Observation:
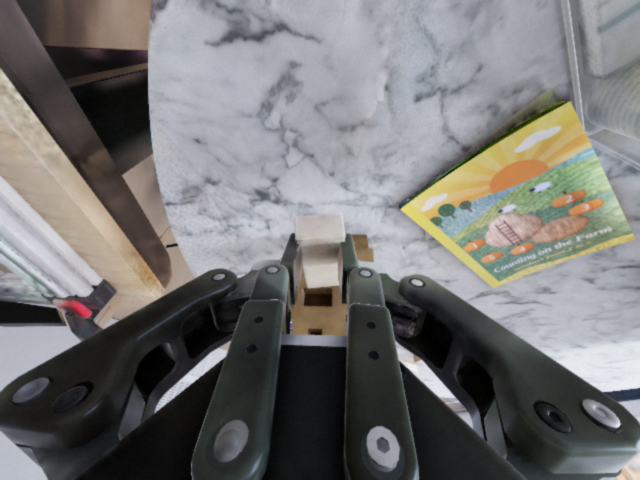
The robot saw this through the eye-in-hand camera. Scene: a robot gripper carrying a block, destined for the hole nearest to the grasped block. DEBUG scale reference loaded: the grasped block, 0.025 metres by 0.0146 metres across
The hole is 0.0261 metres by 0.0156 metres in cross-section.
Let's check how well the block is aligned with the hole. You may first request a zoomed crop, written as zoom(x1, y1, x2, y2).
zoom(240, 200, 370, 330)
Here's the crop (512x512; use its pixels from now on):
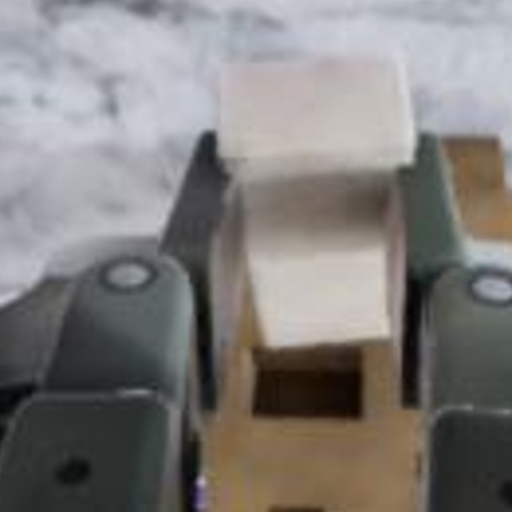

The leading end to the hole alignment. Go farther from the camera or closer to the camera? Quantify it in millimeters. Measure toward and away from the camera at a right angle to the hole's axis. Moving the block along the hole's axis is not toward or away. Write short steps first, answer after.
Leading end at [325, 308], hole at [302, 381]
Gap along the axis ≈ 21.3 mm
Pushed straight in, it lands at [331, 341]
Its miss has a component of 32.2 px farther from the camera
Scale that way ≈ 4.5 px/mm
Offset = 32.2 / 4.5 = 7.2 mm
Final answer: 7.2 mm closer

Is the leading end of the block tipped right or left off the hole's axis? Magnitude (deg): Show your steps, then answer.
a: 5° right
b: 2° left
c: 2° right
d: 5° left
Leading end at [325, 308]
50 mm back along its center line: [317, 192]
If it were straight, that would be at [307, 194]
The difference has a component of 10.4 px right
At about 6.57 px/mm, that's 10.4 / 6.57 = 1.6 mm
Its rear end leans asin(1.6 / 50) = 2° that way, so its leading end points left
Final answer: b

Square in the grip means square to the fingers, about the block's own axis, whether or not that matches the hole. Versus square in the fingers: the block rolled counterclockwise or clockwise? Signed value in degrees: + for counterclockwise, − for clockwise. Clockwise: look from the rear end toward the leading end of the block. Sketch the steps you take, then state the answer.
Across its leading end, its midline runs from [263, 314] to [388, 302]
Square in the fingers, that would run from [263, 306] to [388, 309]
So it's rolled about 7° counterclockwise
Final answer: 7

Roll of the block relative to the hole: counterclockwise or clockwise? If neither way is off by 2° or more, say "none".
Counterclockwise

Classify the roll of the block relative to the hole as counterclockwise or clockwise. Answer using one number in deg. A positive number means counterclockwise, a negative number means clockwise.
8

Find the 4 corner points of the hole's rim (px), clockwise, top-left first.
[245, 344], [363, 347], [362, 419], [239, 416]

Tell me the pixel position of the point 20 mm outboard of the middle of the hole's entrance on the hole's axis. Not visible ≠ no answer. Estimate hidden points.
[294, 353]

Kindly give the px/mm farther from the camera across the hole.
4.6
